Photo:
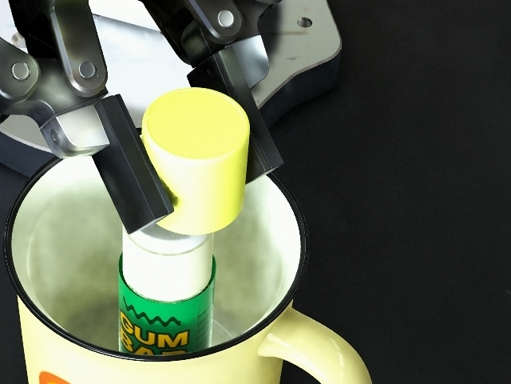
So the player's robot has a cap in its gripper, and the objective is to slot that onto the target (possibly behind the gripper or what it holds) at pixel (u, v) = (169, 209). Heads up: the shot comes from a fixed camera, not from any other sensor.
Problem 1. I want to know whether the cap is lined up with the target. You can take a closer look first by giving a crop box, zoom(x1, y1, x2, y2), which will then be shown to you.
zoom(100, 50, 300, 250)
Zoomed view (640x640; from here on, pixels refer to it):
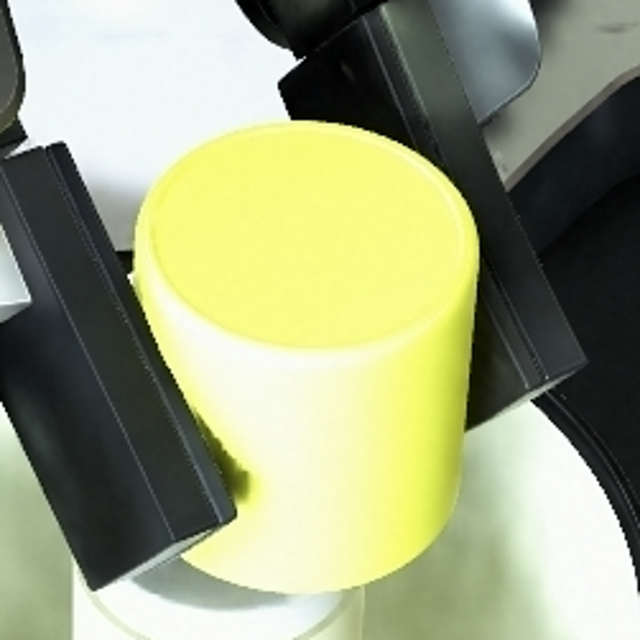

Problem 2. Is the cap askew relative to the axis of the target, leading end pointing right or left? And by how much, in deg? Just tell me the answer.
left, 1°

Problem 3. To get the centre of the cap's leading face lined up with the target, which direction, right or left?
left

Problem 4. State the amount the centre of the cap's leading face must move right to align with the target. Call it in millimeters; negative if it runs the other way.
-7

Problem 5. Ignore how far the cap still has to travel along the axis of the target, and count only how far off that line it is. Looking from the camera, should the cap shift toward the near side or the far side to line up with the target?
Near side

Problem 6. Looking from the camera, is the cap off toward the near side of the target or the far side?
Far side
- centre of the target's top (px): (221, 511)
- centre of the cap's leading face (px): (294, 468)
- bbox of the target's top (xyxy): [84, 412, 355, 615]
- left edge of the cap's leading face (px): (127, 462)
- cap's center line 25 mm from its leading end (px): (305, 273)
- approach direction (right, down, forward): [-0.05, 0.68, 0.73]
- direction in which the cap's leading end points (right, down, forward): [-0.07, 0.68, 0.73]
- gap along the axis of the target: 5 mm
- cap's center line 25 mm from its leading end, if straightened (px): (301, 273)
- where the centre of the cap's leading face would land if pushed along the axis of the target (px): (292, 507)
